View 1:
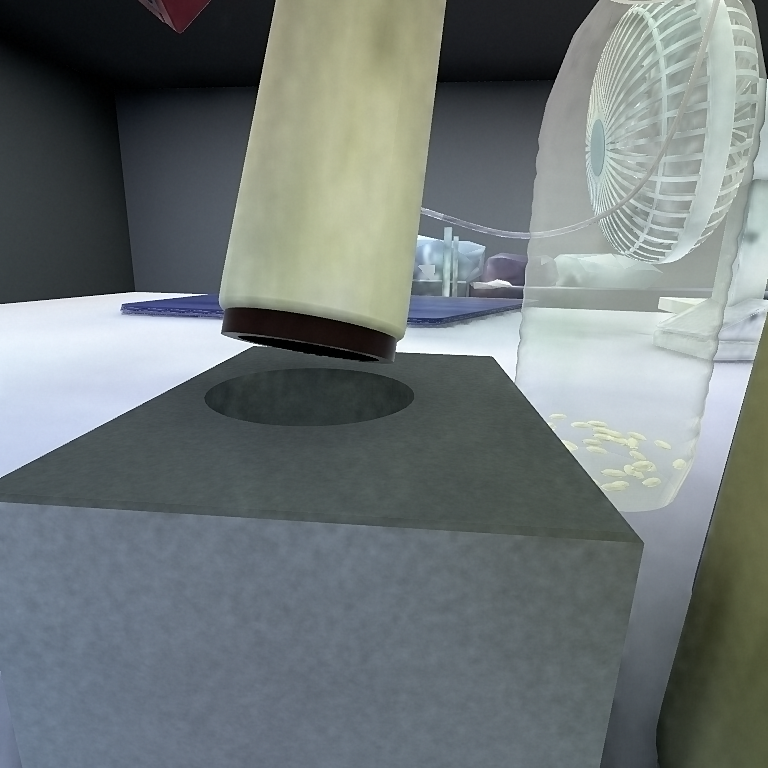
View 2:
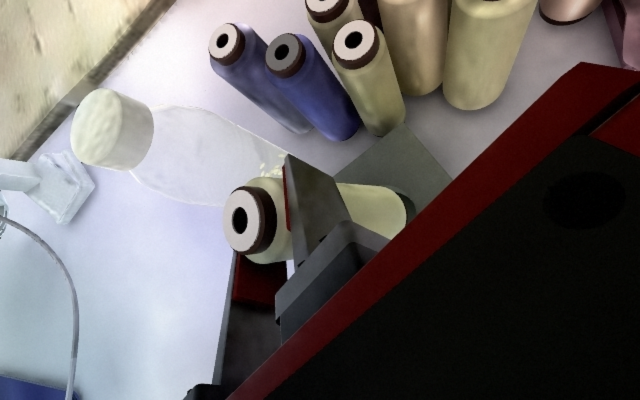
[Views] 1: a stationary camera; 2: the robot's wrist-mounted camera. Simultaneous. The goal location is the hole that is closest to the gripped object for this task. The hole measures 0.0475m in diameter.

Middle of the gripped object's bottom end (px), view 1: (310, 349)
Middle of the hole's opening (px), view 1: (312, 391)
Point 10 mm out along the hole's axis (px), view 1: (312, 349)
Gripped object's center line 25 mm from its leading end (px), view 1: (327, 242)
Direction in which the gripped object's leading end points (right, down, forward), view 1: [-0.16, 0.99, -0.02]
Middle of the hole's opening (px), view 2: (383, 216)
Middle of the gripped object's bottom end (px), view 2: (381, 216)
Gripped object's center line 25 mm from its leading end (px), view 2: (363, 216)
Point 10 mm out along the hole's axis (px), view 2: (381, 215)
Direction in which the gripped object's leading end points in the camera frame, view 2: [0.63, 0.03, 0.77]
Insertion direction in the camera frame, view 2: [0.38, 0.11, 0.92]
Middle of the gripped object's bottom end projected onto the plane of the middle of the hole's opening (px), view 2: (383, 216)
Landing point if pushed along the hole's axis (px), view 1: (310, 391)

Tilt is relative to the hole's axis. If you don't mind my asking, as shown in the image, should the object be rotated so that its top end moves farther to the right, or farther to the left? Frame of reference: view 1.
Its top end should move 10° farther to the left.

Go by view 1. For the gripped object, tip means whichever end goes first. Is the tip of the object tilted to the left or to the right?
The tip is tilted to the left.

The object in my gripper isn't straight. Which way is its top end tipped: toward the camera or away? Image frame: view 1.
Away from the camera.

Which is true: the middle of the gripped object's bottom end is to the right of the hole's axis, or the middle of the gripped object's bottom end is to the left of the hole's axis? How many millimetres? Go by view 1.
Left, 0.6 mm

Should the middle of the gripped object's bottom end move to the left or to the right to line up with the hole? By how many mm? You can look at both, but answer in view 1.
Right, 0.6 mm
